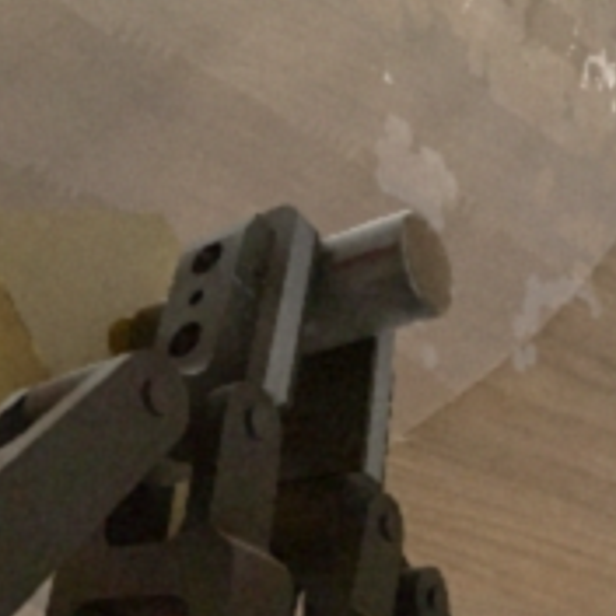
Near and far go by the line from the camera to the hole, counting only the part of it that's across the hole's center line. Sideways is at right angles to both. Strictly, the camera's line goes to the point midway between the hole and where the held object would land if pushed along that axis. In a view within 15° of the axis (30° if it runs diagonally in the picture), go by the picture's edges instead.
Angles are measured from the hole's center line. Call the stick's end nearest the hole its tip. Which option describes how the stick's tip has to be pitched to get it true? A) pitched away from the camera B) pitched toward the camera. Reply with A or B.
B

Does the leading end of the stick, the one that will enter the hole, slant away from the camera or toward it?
away

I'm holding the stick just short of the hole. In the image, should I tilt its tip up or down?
Down

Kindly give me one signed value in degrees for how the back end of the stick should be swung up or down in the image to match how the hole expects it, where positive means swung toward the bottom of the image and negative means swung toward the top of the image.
-15.0°
